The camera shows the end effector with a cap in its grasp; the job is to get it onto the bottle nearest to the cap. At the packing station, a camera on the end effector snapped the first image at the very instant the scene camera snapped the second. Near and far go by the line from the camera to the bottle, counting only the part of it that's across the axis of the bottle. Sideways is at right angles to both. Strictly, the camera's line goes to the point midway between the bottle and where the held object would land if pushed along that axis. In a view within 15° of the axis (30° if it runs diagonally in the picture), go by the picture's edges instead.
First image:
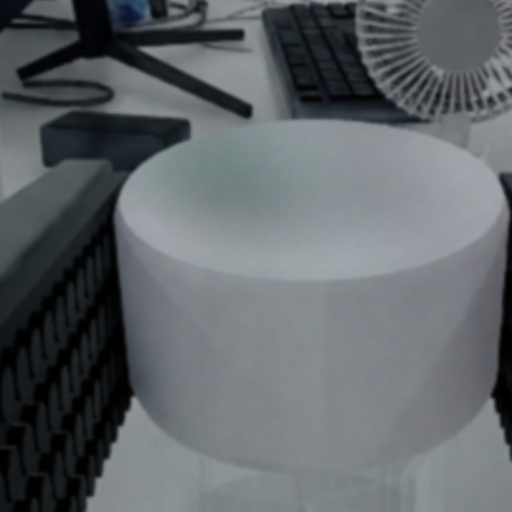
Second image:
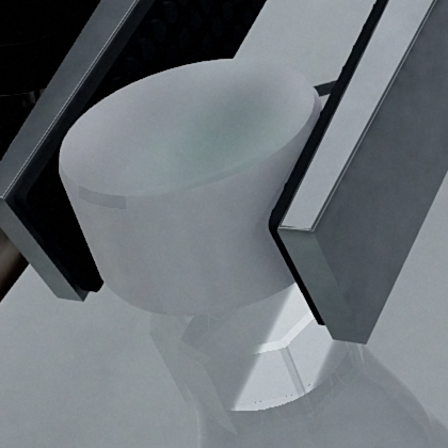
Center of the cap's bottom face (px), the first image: (313, 378)
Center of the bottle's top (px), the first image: (297, 433)
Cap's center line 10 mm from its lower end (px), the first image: (312, 281)
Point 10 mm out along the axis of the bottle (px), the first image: (295, 335)
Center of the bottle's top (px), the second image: (244, 283)
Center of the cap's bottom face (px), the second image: (224, 240)
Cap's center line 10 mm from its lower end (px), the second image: (204, 178)
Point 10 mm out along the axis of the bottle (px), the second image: (221, 230)
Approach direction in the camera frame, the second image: [0.23, 0.70, 0.67]
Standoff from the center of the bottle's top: 6.4 mm
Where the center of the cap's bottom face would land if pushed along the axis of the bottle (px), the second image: (239, 273)
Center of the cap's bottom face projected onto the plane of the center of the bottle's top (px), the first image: (313, 441)
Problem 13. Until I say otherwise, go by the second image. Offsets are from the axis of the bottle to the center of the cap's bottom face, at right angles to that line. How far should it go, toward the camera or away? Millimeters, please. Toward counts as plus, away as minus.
+2.3 mm
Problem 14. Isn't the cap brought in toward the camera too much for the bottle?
No
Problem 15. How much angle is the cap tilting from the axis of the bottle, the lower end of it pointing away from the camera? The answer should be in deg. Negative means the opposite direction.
-6
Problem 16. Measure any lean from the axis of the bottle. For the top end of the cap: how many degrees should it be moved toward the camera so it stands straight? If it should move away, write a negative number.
+6°
